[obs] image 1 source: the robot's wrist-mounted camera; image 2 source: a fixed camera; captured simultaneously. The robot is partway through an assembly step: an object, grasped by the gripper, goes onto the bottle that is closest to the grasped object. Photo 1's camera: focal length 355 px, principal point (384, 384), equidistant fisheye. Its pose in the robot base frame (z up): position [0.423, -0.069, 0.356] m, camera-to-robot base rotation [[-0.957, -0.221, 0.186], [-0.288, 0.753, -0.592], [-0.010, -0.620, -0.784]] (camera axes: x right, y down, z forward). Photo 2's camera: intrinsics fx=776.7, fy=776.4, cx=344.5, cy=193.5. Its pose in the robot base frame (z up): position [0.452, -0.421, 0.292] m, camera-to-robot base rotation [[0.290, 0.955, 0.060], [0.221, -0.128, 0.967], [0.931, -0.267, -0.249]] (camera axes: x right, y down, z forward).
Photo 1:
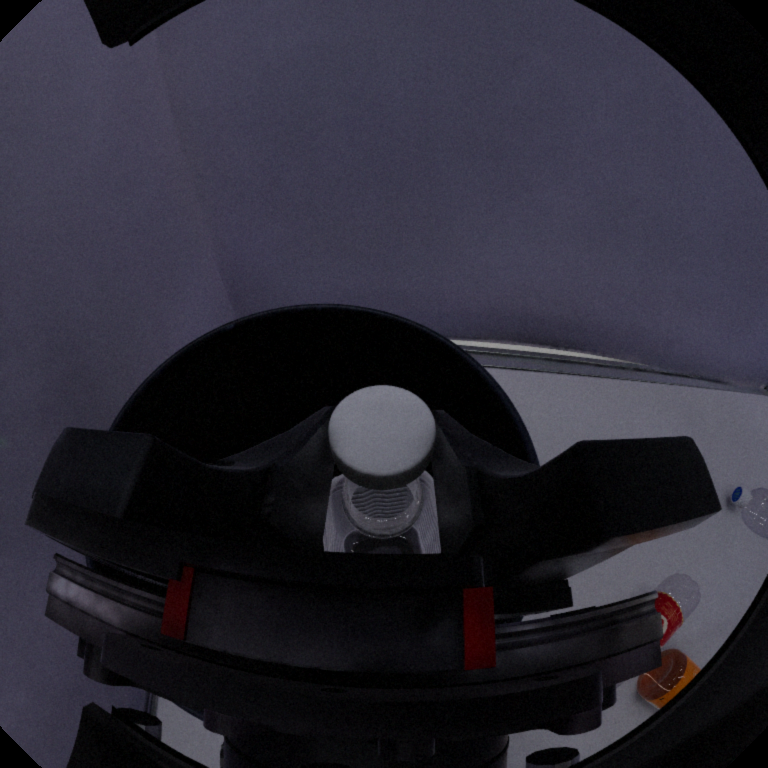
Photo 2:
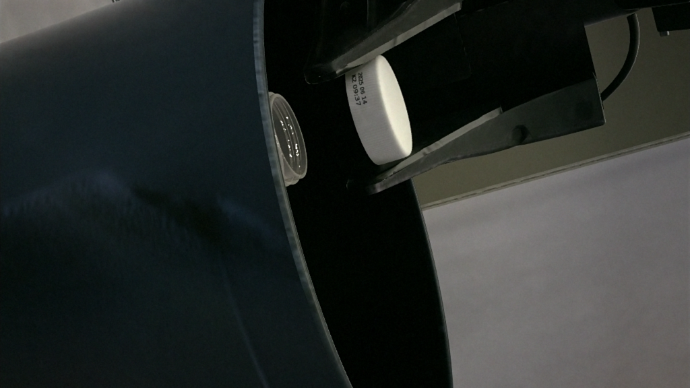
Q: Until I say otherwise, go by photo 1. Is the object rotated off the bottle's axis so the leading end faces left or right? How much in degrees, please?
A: 0.0 degrees
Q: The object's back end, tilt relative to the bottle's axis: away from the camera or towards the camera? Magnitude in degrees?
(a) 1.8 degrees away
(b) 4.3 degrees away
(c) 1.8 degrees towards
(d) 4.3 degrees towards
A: a
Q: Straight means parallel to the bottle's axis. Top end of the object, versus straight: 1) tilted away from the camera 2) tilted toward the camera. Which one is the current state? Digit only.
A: 1
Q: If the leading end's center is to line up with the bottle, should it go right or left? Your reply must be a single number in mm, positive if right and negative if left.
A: -0.7
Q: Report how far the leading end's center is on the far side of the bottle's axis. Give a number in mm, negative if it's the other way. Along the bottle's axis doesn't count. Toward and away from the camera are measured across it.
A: +4.9
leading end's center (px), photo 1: (382, 443)
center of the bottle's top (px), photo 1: (382, 485)
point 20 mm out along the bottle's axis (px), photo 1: (381, 467)
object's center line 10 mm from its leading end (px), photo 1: (381, 429)
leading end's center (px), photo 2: (364, 114)
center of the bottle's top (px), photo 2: (290, 135)
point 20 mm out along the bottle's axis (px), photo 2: (337, 121)
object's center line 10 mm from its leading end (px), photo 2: (389, 106)
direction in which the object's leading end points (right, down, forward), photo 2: [-0.93, 0.25, 0.28]
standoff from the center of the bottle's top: 32.1 mm
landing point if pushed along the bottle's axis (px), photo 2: (287, 138)
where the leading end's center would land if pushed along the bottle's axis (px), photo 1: (383, 476)
